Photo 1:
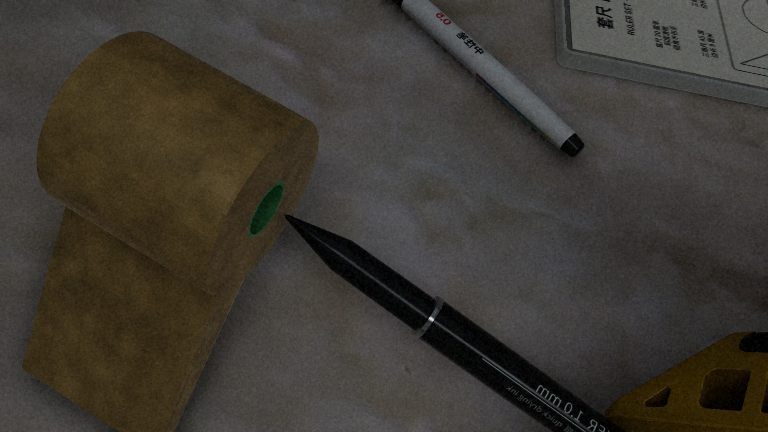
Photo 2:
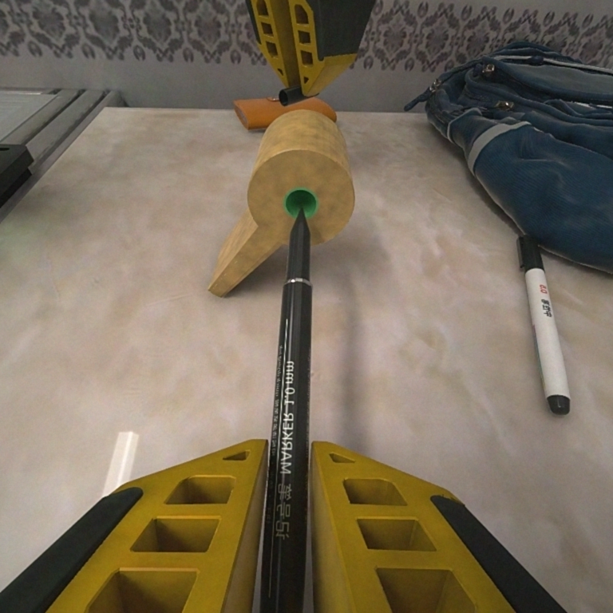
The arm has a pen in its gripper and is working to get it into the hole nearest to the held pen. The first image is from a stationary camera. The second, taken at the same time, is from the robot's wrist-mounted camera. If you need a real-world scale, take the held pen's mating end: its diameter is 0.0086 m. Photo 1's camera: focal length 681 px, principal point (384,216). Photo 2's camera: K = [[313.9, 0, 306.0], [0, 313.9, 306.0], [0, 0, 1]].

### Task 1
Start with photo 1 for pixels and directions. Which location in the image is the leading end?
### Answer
(284,214)
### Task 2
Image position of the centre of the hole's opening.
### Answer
(266,209)
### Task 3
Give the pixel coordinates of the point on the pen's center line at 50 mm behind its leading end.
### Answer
(459,339)
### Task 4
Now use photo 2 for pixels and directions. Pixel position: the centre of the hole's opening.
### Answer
(301,204)
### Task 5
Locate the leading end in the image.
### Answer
(301,206)
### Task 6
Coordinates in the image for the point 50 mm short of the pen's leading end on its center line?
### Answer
(296,311)
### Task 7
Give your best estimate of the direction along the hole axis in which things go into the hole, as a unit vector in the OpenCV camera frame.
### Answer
[0.02, -0.74, 0.67]
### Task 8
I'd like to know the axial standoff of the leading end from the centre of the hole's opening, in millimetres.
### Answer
5 mm
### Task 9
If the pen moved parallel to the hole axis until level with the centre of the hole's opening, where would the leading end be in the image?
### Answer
(302,201)
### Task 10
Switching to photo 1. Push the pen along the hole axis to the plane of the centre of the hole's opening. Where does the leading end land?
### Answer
(267,205)
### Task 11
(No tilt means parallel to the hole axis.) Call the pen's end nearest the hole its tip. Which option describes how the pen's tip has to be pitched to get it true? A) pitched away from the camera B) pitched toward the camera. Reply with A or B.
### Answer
A
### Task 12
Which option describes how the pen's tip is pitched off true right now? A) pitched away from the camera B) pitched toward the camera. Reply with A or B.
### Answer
B
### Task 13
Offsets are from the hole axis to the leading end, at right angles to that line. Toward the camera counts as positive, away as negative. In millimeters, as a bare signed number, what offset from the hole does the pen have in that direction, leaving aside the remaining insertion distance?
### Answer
1
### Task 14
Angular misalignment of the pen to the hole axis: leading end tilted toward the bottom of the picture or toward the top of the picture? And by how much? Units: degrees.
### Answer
up, 5°
